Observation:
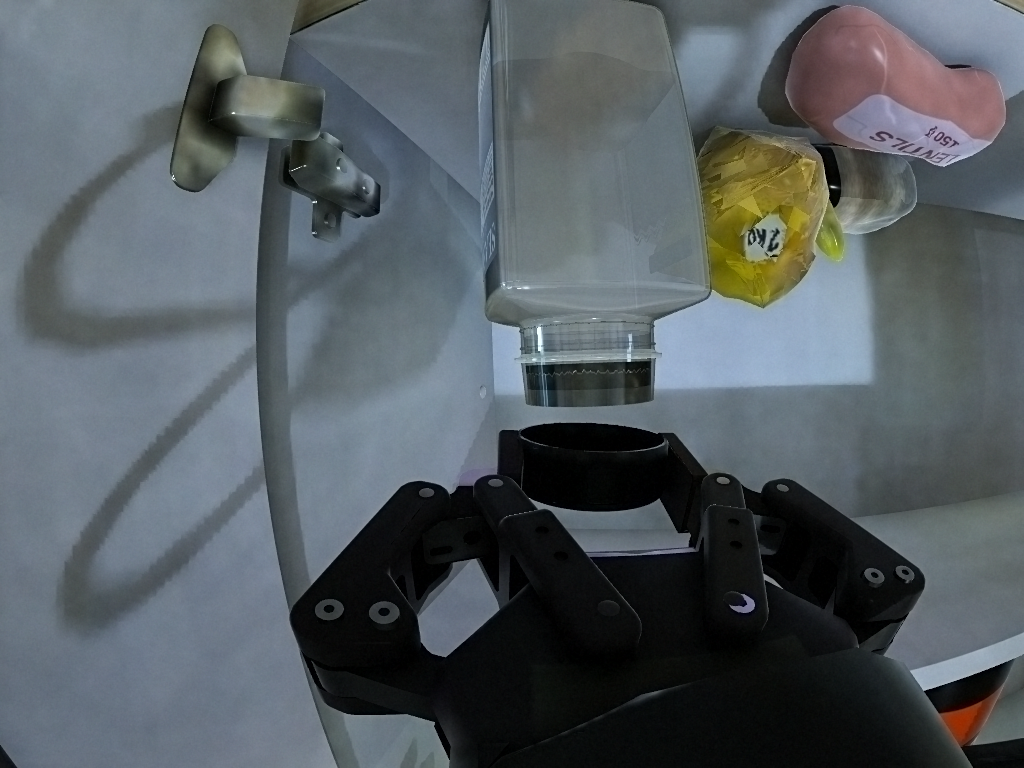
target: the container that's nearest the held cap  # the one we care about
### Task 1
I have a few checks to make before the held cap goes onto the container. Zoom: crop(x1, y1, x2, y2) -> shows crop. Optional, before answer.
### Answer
crop(510, 200, 790, 480)
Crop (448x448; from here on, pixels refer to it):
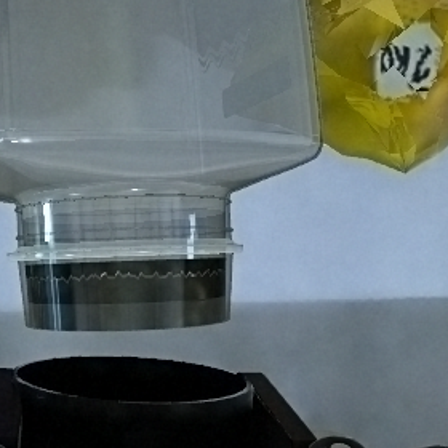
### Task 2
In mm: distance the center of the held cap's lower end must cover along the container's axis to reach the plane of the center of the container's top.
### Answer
11.3 mm
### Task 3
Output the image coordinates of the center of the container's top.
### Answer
(127, 321)
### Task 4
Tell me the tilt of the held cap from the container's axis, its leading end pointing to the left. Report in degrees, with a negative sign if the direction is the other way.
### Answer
-4.6
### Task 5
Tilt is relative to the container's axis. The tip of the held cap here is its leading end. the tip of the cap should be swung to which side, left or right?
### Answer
left
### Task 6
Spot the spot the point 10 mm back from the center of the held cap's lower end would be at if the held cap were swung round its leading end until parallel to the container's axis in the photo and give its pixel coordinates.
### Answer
(132, 419)
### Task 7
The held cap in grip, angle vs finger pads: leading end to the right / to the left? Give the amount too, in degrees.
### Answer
0.3° right
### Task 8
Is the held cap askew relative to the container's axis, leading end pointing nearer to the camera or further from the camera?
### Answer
Nearer
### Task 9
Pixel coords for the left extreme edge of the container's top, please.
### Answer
(25, 325)
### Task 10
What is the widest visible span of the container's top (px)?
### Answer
206
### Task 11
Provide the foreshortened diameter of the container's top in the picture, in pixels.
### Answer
17
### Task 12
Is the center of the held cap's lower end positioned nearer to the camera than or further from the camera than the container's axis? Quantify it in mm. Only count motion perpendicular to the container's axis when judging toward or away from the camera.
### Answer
Unclear from this view: probably between 18.0 mm nearer and 2.0 mm further. A closer look or another angle would help.
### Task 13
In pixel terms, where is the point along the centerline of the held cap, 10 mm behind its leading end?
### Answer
(129, 419)
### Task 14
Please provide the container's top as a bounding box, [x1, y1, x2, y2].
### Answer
[24, 314, 230, 332]
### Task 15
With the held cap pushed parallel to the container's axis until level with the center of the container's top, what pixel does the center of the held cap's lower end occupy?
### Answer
(130, 325)
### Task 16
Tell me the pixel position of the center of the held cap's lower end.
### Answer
(131, 376)
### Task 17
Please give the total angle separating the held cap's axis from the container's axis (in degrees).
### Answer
5.0
